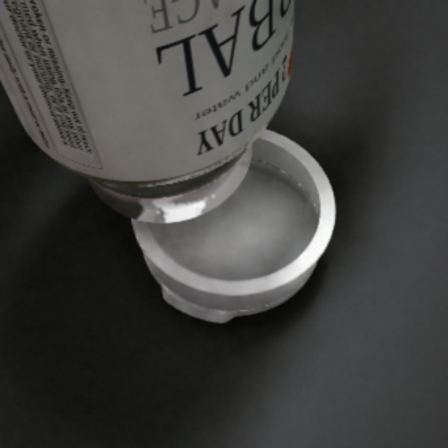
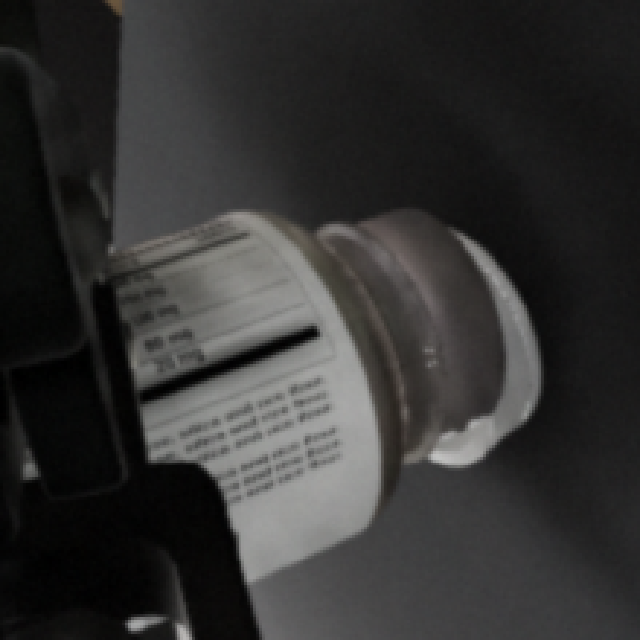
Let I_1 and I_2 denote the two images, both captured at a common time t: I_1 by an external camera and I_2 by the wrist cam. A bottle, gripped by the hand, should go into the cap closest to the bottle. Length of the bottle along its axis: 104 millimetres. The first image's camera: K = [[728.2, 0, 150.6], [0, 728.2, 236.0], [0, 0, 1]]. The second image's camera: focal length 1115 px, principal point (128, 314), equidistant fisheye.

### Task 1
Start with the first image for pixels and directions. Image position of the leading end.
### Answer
(167, 149)

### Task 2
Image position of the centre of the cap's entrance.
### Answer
(231, 203)

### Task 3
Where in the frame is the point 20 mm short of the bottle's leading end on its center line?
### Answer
(153, 87)

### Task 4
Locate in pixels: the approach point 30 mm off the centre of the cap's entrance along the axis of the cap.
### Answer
(237, 104)

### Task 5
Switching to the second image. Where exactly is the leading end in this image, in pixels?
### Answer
(433, 318)

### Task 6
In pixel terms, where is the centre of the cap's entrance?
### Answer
(409, 358)

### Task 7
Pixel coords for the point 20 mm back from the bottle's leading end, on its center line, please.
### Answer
(324, 361)

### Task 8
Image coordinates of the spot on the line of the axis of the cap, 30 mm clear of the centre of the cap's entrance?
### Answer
(262, 436)

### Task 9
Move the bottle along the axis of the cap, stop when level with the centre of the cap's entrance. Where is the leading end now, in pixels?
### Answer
(445, 312)

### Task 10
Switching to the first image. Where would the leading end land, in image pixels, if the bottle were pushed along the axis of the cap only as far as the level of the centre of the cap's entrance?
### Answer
(167, 156)

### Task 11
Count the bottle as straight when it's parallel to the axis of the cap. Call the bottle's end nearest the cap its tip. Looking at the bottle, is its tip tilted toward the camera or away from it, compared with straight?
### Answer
away

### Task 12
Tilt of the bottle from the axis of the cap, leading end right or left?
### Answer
Right

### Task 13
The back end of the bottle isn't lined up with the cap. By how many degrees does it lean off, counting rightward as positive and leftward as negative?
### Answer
-4.5°

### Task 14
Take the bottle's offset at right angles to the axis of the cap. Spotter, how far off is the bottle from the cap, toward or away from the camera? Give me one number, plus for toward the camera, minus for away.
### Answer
-12 mm

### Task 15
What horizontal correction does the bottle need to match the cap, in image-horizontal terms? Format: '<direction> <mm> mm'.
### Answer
right 13 mm

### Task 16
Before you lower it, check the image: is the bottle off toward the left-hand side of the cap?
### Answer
Yes
